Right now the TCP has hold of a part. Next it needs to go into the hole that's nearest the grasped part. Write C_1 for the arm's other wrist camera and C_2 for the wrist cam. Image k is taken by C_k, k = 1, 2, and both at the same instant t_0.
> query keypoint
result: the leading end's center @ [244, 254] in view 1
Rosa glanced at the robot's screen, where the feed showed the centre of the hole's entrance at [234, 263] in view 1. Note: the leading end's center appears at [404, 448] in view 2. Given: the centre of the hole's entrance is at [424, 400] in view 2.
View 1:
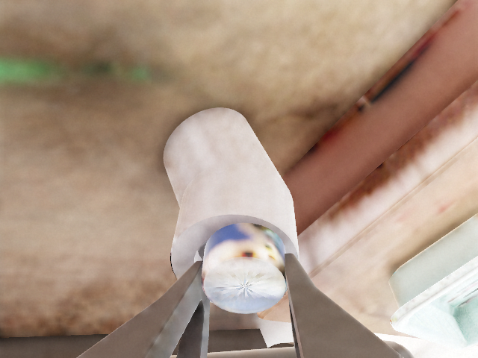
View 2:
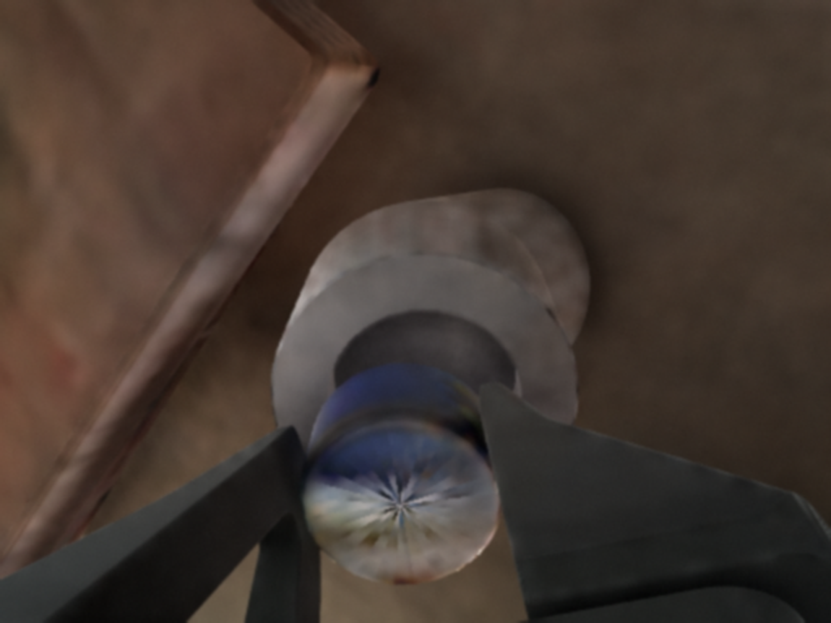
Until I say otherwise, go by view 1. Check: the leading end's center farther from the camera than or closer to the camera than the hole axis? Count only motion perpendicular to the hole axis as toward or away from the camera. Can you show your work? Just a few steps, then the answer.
View 1: leading end at [244, 254], hole at [234, 263]
View 2: leading end at [404, 448], hole at [424, 400]
Let g be the gap along the axis, d the offset away from view 1's camera, and s the offset to the right in view 1
s ≈ 3.7 mm
In view 1 it looks -3.8 mm out along the axis: 0.71 g + 0.71 d - 0.01 s = -3.8
In view 2 it looks 7.7 mm out along the axis: 0.45 g - 0.89 d + 0.08 s = 7.7
Solving: g = 2.0 mm, d = -7.3 mm
So: Closer
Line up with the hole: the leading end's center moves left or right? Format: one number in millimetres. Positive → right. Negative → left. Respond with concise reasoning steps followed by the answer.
Leading end at [244, 254], hole at [234, 263]
Gap along the axis ≈ 2.0 mm
Pushed straight in, it lands at [245, 250]
Its miss has a component of 9.9 px right
Scale that way ≈ 2.65 px/mm
Offset = 9.9 / 2.65 = 3.7 mm
So: -3.7
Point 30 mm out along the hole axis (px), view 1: [231, 329]
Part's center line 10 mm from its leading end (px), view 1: [244, 273]
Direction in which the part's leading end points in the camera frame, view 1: [0.02, -0.56, 0.83]
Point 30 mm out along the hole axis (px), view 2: [422, 506]
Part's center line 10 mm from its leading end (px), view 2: [402, 481]
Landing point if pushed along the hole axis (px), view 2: [404, 442]
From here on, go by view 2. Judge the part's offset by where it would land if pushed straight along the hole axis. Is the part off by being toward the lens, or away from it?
Away from the lens, 7.7 mm.
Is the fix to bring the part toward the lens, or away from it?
Toward the lens, 7.7 mm.
